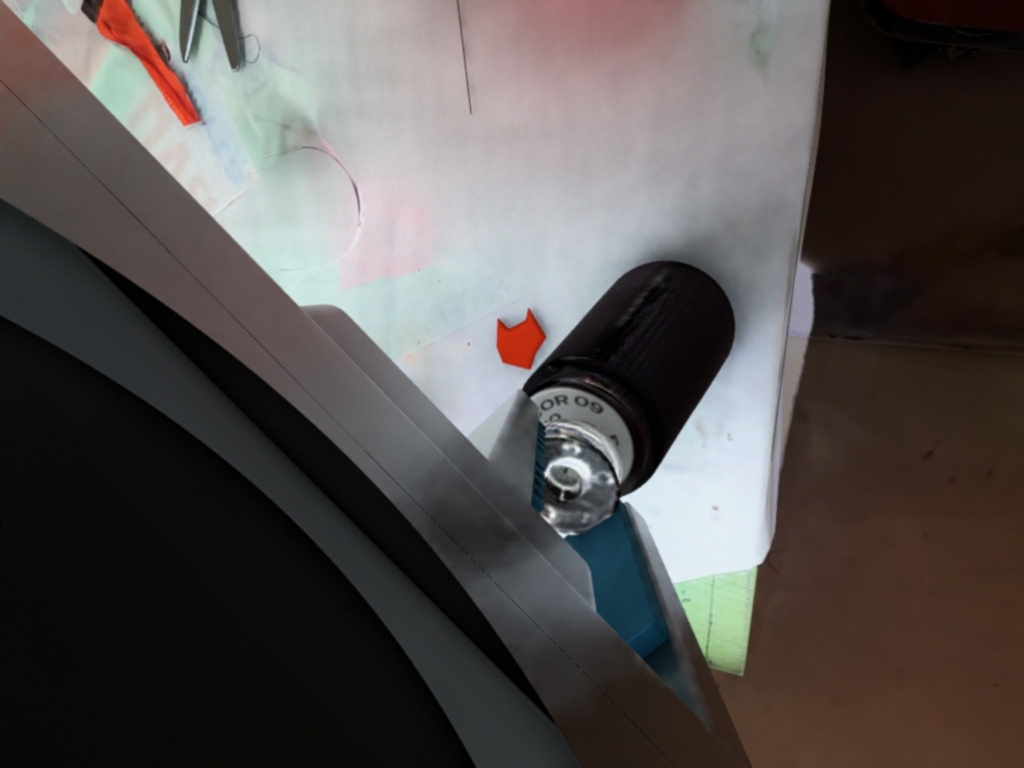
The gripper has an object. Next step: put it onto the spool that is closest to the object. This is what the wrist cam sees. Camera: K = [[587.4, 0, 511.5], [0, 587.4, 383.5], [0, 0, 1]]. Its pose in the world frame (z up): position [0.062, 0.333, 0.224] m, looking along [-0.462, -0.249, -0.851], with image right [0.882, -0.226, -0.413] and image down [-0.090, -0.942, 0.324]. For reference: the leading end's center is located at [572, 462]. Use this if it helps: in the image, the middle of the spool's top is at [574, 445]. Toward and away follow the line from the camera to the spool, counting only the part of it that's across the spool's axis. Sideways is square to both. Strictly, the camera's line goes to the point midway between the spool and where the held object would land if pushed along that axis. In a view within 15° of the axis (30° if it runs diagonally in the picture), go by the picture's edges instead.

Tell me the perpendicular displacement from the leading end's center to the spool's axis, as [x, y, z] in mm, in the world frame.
[-3.7, -1.1, 0.0]
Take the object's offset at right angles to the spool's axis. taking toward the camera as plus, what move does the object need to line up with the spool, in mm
-3.4 mm
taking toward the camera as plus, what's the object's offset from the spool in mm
+3.4 mm
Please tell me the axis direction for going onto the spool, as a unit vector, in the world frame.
[0.00, 0.00, -1.00]
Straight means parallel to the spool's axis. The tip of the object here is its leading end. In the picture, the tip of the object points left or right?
left
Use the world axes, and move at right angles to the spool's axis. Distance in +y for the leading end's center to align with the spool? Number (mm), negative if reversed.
-1.1
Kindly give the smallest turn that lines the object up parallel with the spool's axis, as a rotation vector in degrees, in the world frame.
[-4, -7, 0]
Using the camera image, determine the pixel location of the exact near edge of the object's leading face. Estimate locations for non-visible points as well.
[599, 426]
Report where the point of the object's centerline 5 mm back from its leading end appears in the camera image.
[567, 475]
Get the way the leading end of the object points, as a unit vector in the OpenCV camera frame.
[0.28, -0.38, 0.88]
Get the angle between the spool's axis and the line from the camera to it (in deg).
32
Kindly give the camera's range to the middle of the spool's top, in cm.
13.6 cm
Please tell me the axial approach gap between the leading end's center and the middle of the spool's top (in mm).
11.5
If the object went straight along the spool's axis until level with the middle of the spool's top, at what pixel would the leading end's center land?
[588, 440]
